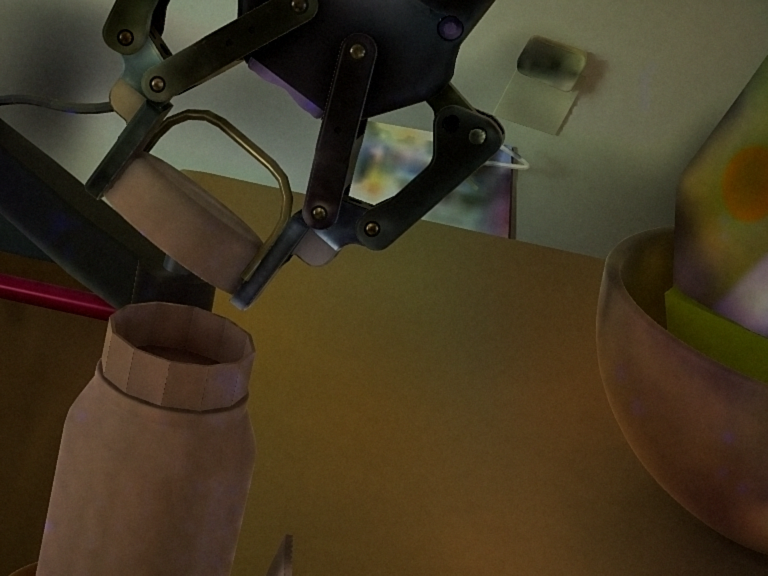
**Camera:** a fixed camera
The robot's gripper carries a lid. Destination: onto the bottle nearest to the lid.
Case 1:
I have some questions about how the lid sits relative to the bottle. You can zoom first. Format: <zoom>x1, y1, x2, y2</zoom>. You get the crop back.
<zoom>0, 110, 320, 430</zoom>
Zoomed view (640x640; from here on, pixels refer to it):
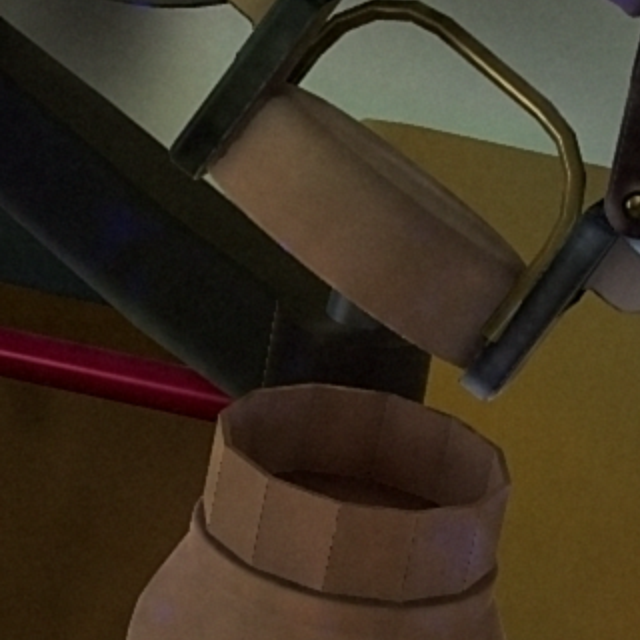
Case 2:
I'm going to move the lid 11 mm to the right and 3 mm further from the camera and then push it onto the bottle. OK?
Not yet. Swing the lid's back end 26° to the left and 14° nearer to the camera, pivoting on its bottom. Then make that move, and guide it straight on.
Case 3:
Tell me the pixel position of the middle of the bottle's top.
(365, 447)
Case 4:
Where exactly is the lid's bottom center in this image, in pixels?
(339, 266)
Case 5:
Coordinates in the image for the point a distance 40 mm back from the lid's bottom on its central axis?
(480, 85)
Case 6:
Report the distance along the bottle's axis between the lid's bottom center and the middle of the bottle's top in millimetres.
34 mm
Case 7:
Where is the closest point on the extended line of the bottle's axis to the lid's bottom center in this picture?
(401, 271)
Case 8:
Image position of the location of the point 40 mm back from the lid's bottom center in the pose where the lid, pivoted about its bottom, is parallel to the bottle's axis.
(382, 53)
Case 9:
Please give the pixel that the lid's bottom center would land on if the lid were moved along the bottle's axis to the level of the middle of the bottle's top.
(304, 442)
